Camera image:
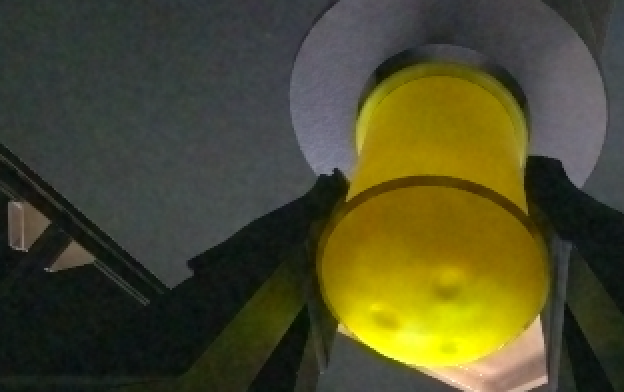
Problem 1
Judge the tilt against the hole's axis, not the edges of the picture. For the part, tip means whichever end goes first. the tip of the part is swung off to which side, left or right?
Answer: left
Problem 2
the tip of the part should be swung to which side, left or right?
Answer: right
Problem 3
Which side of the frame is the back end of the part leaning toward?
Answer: Right
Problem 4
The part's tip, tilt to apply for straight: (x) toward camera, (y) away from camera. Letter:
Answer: x
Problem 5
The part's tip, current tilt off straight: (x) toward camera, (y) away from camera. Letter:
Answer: y
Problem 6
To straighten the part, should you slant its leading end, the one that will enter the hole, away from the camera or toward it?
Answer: toward
